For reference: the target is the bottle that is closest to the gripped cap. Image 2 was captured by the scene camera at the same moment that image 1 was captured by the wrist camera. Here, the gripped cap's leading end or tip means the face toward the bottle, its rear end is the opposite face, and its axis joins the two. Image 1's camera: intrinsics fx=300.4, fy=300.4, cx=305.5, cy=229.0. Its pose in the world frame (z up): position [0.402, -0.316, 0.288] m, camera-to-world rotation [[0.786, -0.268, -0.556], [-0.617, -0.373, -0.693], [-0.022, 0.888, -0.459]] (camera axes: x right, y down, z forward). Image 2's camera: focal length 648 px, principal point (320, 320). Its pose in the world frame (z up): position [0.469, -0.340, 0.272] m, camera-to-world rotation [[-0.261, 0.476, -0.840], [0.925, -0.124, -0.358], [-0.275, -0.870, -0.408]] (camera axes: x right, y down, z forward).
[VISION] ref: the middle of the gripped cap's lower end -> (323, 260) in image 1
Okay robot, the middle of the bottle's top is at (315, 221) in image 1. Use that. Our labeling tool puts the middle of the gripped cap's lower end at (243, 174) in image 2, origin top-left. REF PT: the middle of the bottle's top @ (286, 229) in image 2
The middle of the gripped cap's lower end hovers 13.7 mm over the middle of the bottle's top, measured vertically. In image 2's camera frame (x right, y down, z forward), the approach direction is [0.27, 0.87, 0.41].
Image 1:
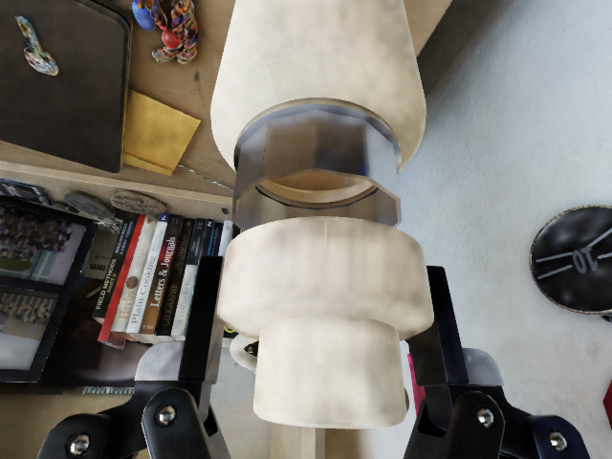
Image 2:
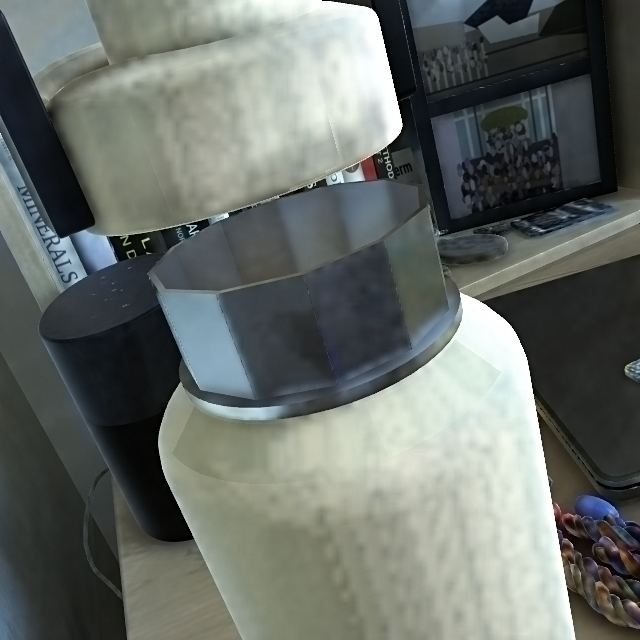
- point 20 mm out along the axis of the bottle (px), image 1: (315, 272)
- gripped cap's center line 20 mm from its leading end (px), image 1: (323, 315)
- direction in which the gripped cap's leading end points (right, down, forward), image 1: [0.03, -0.90, 0.44]
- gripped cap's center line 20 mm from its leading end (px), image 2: (212, 79)
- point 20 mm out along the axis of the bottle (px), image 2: (258, 139)
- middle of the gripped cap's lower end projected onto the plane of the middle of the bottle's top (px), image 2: (263, 232)
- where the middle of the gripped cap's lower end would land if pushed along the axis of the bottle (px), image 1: (323, 228)

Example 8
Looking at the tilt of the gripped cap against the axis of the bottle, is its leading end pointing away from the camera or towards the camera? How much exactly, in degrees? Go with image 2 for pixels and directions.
1° towards

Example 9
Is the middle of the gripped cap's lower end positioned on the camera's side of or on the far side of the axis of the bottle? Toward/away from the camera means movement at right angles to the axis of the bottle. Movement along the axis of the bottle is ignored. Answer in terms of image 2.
far side

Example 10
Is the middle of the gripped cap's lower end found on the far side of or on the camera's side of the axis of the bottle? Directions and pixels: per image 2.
far side

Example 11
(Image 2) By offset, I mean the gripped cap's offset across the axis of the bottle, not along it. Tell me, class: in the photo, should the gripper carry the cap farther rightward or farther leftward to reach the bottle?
It should carry it farther rightward.

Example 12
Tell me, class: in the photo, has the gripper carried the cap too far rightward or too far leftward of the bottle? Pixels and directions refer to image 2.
It has carried it too far leftward.

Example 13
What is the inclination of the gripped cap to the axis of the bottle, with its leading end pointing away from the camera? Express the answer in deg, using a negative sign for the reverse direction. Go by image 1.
-1
